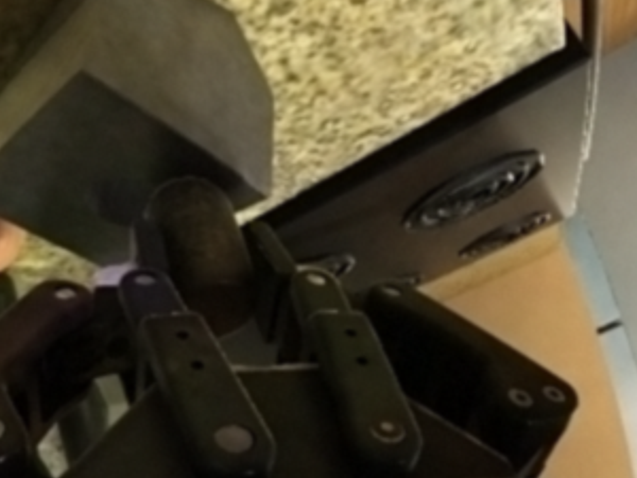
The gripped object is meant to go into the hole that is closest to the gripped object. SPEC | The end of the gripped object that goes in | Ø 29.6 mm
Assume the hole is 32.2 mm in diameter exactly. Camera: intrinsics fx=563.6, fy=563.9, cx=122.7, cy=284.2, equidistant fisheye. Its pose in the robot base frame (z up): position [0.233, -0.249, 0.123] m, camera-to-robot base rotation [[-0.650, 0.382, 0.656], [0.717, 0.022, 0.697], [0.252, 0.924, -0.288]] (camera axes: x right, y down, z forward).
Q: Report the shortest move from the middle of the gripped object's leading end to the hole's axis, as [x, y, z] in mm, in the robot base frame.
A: [19.9, -7.4, -7.1]
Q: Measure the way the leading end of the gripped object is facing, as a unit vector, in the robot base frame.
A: [0.22, 0.42, -0.88]
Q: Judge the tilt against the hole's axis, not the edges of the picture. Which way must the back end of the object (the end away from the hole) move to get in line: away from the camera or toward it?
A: Away from the camera
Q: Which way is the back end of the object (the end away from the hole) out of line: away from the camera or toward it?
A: Toward it
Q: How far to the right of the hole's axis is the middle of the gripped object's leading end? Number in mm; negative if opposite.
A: 20.0
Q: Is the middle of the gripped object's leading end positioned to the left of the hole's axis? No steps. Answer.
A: no
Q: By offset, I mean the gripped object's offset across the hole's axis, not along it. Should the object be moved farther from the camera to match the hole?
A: Yes
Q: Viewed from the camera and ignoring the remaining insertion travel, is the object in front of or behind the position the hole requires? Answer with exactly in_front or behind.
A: in_front
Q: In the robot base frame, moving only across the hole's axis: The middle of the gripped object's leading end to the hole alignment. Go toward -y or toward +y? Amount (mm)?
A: 7.4 mm -y
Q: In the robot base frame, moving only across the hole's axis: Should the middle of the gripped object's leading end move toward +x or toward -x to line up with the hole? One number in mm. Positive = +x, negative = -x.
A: 19.9
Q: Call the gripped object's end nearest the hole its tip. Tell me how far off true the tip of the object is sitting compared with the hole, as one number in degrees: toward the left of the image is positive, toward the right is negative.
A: 12°
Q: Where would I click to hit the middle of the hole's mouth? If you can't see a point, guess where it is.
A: (128, 203)
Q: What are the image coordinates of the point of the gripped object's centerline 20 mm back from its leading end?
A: (195, 247)
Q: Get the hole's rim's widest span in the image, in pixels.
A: 91
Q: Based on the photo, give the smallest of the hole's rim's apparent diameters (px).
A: 48
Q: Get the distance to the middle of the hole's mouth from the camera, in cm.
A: 20.3 cm
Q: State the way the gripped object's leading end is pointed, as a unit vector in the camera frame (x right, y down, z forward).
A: [-0.06, -0.72, 0.69]
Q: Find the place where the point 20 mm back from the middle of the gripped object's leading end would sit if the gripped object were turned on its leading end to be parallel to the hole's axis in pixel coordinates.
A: (179, 259)
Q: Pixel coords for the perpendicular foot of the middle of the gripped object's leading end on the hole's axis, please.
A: (126, 213)
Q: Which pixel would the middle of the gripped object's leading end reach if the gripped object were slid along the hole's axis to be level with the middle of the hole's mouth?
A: (187, 197)
